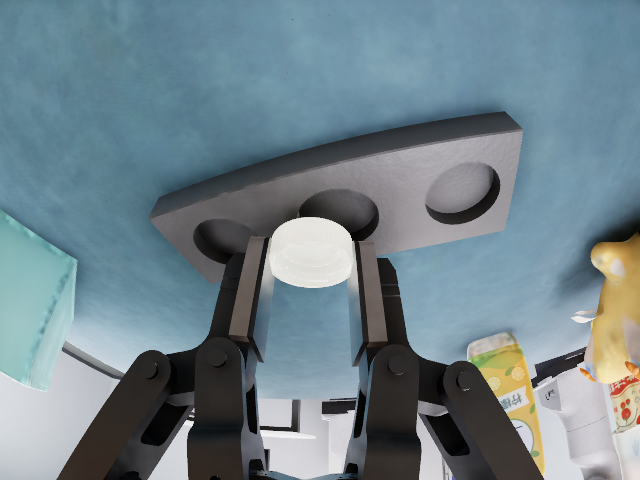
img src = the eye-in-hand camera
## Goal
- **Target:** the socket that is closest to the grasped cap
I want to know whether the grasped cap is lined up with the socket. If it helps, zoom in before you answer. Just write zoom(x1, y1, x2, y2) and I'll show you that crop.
zoom(200, 80, 420, 300)
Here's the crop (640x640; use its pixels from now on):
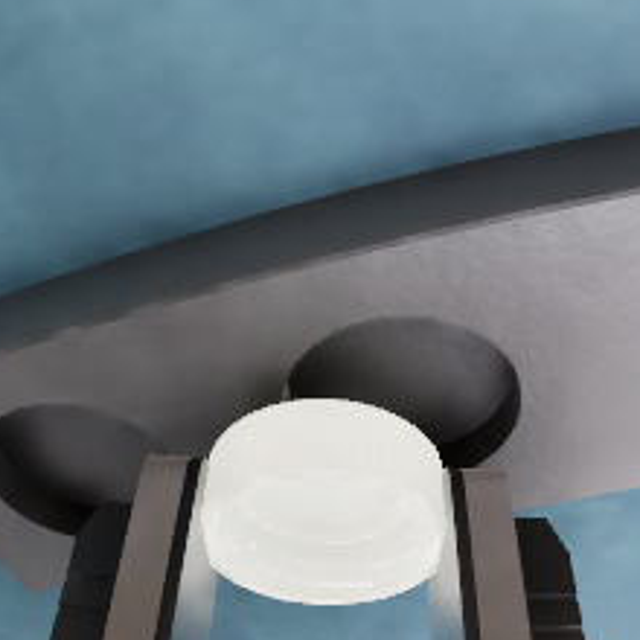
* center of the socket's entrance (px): (402, 409)
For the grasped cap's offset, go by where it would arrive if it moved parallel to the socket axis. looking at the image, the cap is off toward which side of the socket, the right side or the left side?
the left side
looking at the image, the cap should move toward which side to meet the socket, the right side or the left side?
the right side
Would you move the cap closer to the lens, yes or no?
Yes
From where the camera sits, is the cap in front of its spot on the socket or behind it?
behind
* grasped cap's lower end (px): (325, 471)
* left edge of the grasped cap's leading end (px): (210, 470)
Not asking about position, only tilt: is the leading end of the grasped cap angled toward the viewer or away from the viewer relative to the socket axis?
toward
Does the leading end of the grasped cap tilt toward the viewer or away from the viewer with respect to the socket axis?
toward
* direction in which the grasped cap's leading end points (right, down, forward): [0.02, -0.80, 0.60]
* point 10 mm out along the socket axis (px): (405, 469)
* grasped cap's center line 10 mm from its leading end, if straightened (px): (323, 536)
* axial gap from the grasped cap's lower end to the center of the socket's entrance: 6 mm
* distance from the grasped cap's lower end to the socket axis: 11 mm
